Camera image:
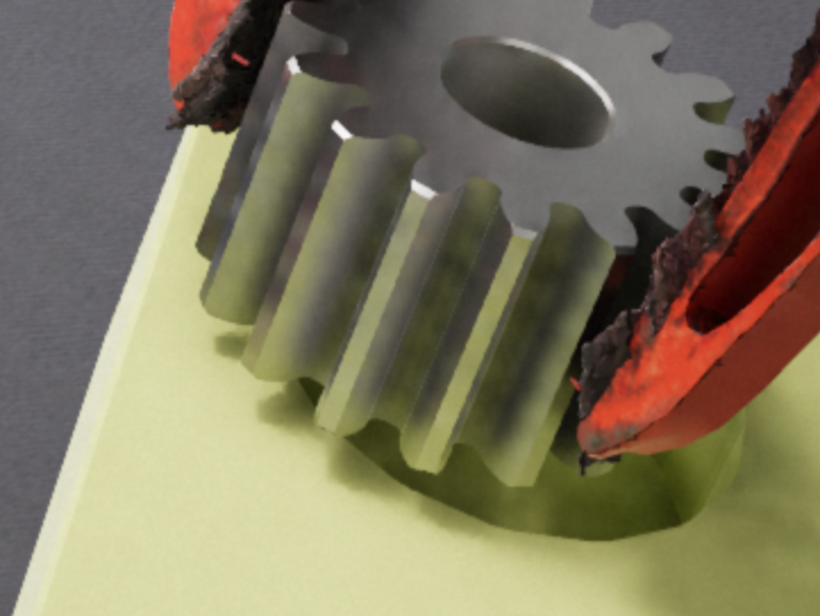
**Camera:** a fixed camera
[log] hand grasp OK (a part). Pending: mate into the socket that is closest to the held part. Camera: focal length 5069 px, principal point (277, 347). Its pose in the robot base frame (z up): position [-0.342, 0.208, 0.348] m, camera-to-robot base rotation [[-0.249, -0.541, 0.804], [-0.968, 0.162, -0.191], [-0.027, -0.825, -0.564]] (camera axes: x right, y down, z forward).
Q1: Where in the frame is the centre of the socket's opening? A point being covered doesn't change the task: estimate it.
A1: (511, 361)
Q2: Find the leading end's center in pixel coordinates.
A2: (428, 328)
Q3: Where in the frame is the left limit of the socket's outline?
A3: (282, 259)
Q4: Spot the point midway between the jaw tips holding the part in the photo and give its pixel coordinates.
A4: (444, 242)
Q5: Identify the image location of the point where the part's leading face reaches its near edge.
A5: (369, 456)
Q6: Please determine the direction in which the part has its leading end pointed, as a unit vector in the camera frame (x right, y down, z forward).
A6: [-0.31, 0.77, 0.55]
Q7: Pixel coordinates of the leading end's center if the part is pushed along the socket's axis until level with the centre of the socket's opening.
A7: (417, 353)
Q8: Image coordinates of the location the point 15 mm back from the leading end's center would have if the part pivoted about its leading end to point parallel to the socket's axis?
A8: (485, 198)
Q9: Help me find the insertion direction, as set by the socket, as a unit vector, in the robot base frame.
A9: [0.19, 0.29, -0.94]
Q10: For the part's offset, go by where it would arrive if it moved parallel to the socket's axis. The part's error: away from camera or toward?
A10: Toward the camera.
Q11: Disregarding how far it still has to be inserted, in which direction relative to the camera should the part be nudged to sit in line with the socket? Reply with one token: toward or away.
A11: away
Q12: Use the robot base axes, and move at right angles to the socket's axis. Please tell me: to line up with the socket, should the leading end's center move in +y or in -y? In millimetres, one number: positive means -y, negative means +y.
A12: 8.4
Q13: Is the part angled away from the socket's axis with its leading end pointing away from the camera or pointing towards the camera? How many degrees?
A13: 5° towards
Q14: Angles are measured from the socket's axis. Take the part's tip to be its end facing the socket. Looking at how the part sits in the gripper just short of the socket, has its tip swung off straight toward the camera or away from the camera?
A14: Its tip has swung 5° toward the camera.
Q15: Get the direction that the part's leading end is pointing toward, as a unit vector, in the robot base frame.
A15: [0.10, 0.32, -0.94]
